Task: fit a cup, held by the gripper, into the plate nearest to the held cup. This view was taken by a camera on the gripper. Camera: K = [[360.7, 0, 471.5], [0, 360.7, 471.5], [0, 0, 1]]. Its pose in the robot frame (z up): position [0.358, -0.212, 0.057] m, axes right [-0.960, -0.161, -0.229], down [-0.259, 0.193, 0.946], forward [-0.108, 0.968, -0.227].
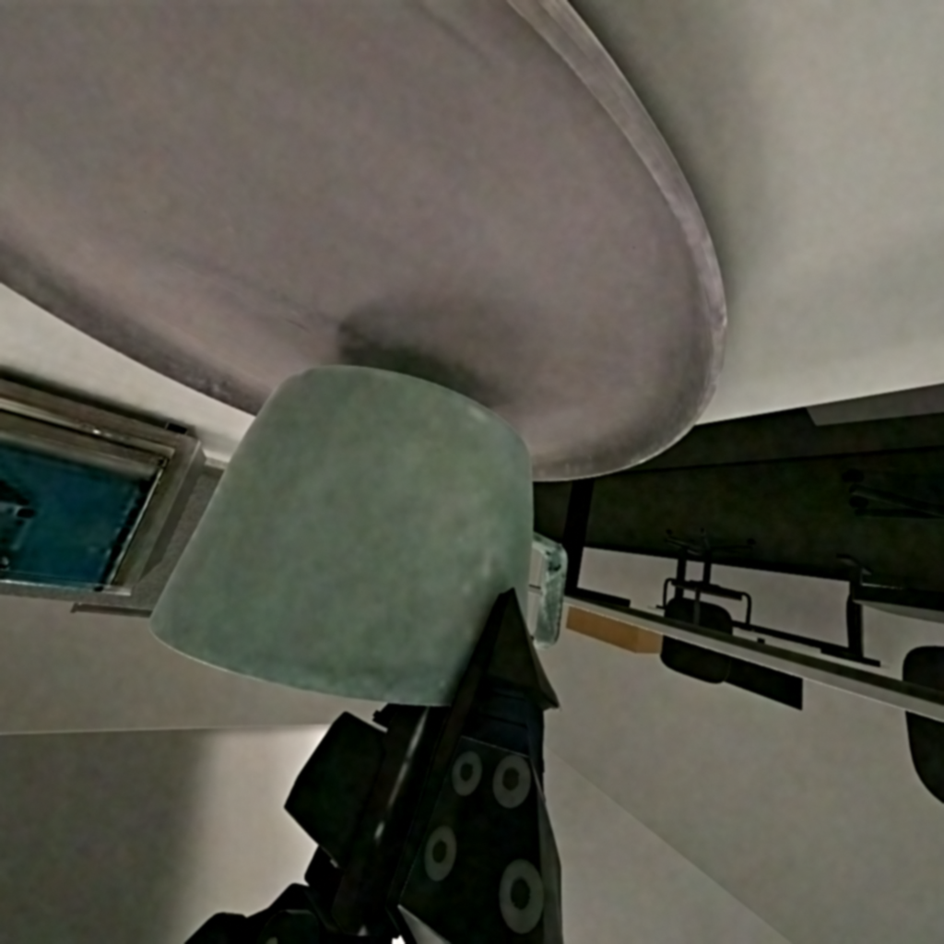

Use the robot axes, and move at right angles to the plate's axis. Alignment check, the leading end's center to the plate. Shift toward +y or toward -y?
-y

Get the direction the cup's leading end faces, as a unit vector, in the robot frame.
[0.01, 0.08, -1.00]
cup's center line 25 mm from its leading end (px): [394, 486]

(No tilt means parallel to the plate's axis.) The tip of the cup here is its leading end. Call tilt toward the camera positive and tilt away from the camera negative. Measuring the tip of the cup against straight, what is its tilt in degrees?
-5°

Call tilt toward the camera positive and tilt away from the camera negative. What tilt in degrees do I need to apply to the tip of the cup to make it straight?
+5°

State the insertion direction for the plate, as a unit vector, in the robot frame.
[0.00, 0.00, -1.00]
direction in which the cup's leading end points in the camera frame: [0.20, -0.93, 0.31]

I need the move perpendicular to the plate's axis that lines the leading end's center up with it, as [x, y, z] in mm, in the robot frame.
[30.2, -3.8, 0.0]
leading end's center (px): [409, 434]
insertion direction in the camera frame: [0.23, -0.95, 0.23]
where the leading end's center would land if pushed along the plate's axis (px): [416, 409]
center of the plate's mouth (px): [349, 387]
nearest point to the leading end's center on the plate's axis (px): [341, 412]
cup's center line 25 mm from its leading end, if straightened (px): [394, 487]
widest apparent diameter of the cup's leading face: 247 px
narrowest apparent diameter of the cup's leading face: 92 px
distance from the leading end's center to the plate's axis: 30 mm
